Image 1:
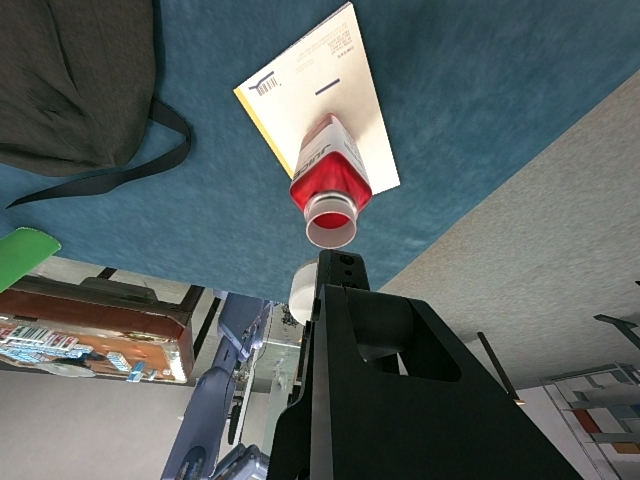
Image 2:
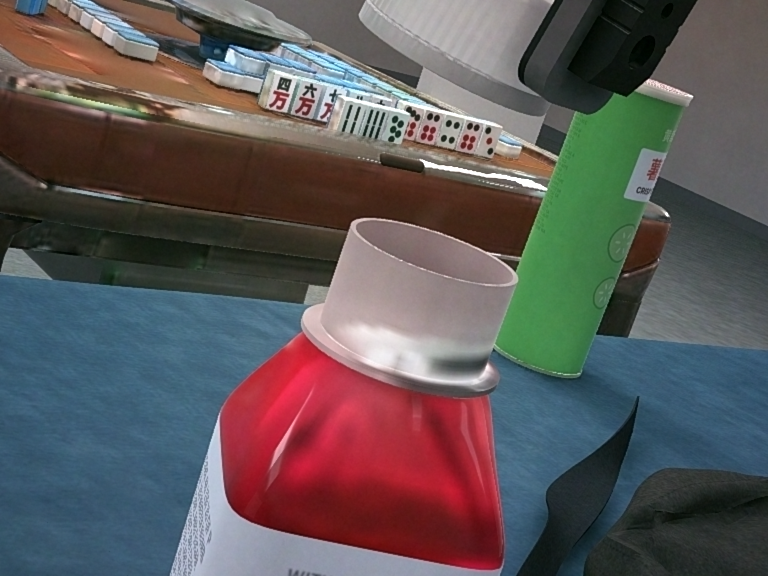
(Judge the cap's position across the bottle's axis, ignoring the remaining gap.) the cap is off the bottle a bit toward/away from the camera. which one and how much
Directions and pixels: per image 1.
away, 11 mm
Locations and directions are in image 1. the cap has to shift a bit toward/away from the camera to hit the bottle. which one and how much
toward, 11 mm
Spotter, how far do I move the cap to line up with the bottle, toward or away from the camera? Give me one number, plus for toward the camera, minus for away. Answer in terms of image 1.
+11 mm
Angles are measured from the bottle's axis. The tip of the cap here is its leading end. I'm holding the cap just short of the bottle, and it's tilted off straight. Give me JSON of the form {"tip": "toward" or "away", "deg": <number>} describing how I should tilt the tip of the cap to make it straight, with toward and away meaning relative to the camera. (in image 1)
{"tip": "toward", "deg": 10}
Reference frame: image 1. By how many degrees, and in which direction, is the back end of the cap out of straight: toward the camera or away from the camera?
10°, toward the camera
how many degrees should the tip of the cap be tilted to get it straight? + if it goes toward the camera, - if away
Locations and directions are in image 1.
+10°
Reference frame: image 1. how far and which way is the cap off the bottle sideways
3 mm left
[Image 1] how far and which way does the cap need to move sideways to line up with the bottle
3 mm right
